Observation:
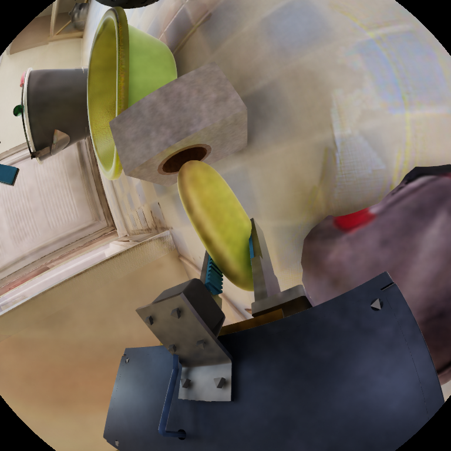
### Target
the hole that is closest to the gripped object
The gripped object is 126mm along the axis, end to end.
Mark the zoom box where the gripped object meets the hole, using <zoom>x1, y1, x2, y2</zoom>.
<zoom>130, 110, 330, 310</zoom>
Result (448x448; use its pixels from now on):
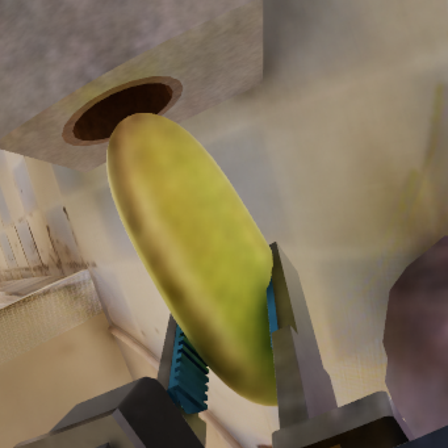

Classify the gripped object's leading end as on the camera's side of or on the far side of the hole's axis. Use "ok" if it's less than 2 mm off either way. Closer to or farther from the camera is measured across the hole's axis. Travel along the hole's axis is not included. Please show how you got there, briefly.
Leading end at (129,120), hole at (123,113)
Gap along the axis ≈ 3.5 mm
Pushed straight in, it lands at (125,113)
Its miss has a component of 0.5 px away from the camera
Scale that way ≈ 0.87 px/mm
Offset = 0.5 / 0.87 = 0.6 mm
So: ok

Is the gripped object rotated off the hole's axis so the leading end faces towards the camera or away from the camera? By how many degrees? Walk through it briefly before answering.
If it were straight, the gripped object would be seen about 70° from end-on
It's seen about 65° from end-on
Its tail end leans 70 - 65 = 5° towards the camera, so its leading end points away from the camera
So: 5 degrees away

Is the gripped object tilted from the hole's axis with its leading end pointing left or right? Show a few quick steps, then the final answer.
Leading end at (129,120)
50 mm back along its center line: (189,226)
If it were straight, that would be at (182,232)
The difference has a component of 9.0 px right
At about 2.63 px/mm, that's 9.0 / 2.63 = 3.4 mm
Its tail end leans asin(3.4 / 50) = 4° that way, so its leading end points left
So: left

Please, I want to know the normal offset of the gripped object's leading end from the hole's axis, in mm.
1.2
